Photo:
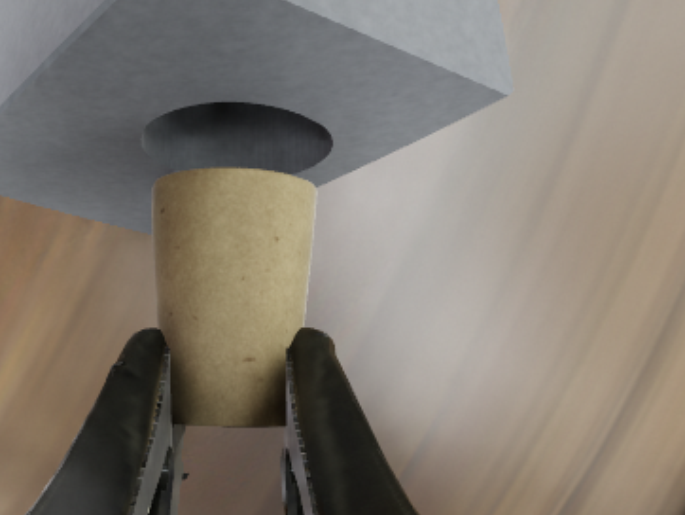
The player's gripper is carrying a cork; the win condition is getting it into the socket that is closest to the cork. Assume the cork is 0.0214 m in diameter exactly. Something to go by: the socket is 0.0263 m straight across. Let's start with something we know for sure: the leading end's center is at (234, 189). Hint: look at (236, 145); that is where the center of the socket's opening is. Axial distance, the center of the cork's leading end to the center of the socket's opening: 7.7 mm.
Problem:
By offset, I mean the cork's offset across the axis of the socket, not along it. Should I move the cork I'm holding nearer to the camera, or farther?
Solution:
I should move it farther.

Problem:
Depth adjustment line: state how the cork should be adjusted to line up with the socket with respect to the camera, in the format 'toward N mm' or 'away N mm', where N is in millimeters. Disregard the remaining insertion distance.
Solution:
away 3 mm
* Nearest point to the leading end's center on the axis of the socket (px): (235, 197)
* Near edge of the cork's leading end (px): (234, 166)

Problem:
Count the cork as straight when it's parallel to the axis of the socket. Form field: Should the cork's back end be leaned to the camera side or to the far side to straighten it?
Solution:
The back end should be leaned 6° to the camera side.
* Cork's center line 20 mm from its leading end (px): (230, 342)
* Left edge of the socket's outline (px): (140, 142)
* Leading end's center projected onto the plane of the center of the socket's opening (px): (235, 136)
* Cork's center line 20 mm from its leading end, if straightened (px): (230, 340)
